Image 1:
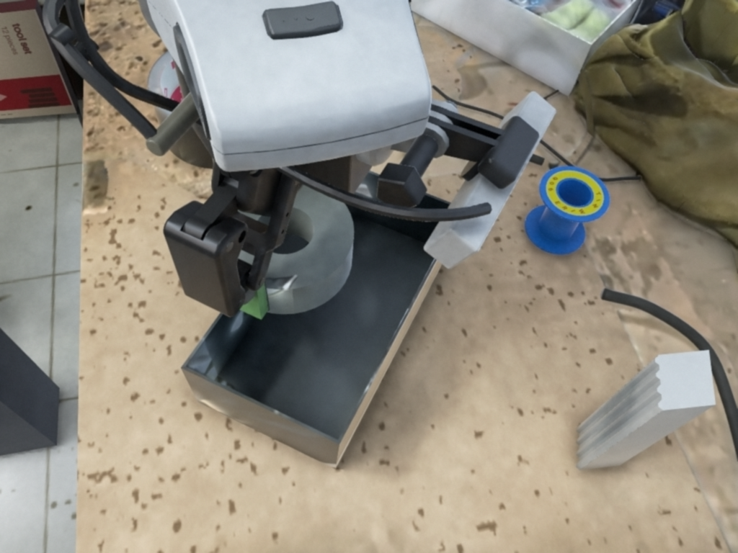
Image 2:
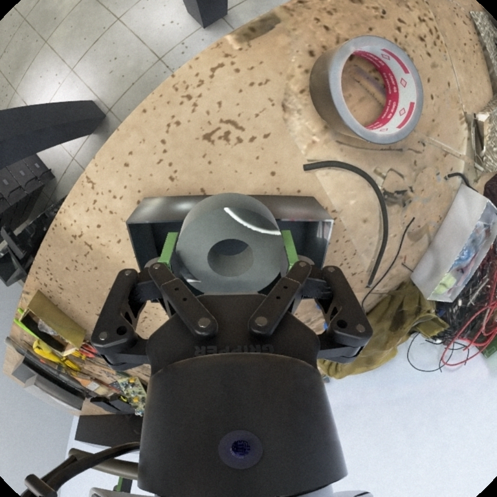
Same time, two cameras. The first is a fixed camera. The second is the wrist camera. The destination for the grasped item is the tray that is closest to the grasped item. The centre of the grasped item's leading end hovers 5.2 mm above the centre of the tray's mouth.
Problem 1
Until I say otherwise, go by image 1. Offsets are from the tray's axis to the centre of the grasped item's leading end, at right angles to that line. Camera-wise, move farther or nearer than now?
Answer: Nearer
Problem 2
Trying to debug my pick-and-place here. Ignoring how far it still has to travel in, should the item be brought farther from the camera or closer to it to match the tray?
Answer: Closer
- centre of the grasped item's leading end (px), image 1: (286, 256)
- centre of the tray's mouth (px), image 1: (336, 280)
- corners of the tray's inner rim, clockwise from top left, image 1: (335, 156), (460, 209), (337, 444), (185, 366)
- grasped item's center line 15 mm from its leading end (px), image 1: (285, 242)
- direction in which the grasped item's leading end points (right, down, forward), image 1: [-0.06, 0.53, 0.85]
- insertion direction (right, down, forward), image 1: [-0.06, 0.52, 0.85]
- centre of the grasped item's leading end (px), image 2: (229, 238)
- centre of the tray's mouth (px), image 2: (232, 266)
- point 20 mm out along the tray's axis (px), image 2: (232, 281)
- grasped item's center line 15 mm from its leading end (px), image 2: (230, 248)
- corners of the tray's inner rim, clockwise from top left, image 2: (128, 223), (333, 220), (312, 297), (150, 302)
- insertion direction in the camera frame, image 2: [-0.09, -0.55, 0.83]
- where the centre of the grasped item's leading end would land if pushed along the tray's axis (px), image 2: (229, 235)
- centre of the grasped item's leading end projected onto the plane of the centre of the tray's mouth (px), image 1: (287, 261)
